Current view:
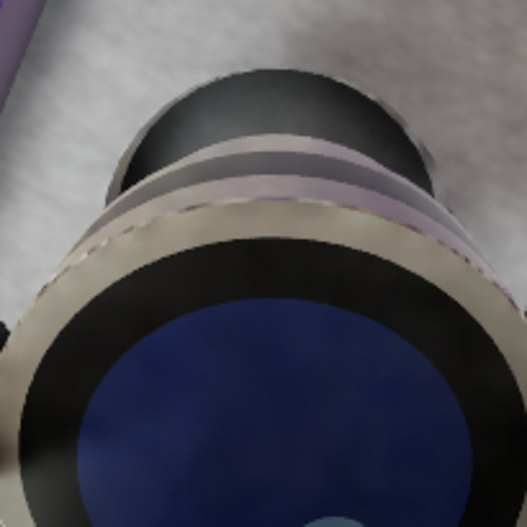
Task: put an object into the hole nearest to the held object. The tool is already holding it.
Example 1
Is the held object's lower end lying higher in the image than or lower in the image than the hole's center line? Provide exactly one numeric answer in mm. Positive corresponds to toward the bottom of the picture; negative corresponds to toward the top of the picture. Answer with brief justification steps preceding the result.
Leading end at (277, 310), hole at (277, 242)
Gap along the axis ≈ 28.2 mm
Pushed straight in, it lands at (276, 273)
Its miss has a component of 31.0 px toward the bottom of the picture
Scale that way ≈ 5.99 px/mm
Offset = 31.0 / 5.99 = 5.2 mm
Answer: +5.2

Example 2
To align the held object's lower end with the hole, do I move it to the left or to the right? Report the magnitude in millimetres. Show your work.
Leading end at (277, 310), hole at (277, 242)
Gap along the axis ≈ 28.2 mm
Pushed straight in, it lands at (276, 273)
Its miss has a component of 1.2 px to the left
Scale that way ≈ 6.18 px/mm
Offset = 1.2 / 6.18 = 0.2 mm
Answer: 0.2 mm right

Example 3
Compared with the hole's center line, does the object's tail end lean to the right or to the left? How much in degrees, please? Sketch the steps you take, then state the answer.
Leading end at (277, 310)
30 mm back along its center line: (275, 405)
If it were straight, that would be at (278, 371)
The difference has a component of 3.6 px to the left
At about 9.55 px/mm, that's 3.6 / 9.55 = 0.4 mm
Its tail end leans asin(0.4 / 30) = 1° that way, so its leading end points to the right
Answer: 1° left

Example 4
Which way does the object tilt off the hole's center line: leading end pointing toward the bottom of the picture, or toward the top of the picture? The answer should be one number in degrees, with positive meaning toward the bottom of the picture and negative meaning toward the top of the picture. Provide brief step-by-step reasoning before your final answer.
Leading end at (277, 310)
30 mm back along its center line: (275, 405)
If it were straight, that would be at (278, 371)
The difference has a component of 34.4 px toward the bottom of the picture
At about 8.83 px/mm, that's 34.4 / 8.83 = 3.9 mm
Its tail end leans asin(3.9 / 30) = 7° that way, so its leading end points toward the top of the picture
Answer: -7
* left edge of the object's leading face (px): (96, 306)
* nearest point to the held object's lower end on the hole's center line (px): (278, 273)
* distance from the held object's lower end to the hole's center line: 5.2 mm
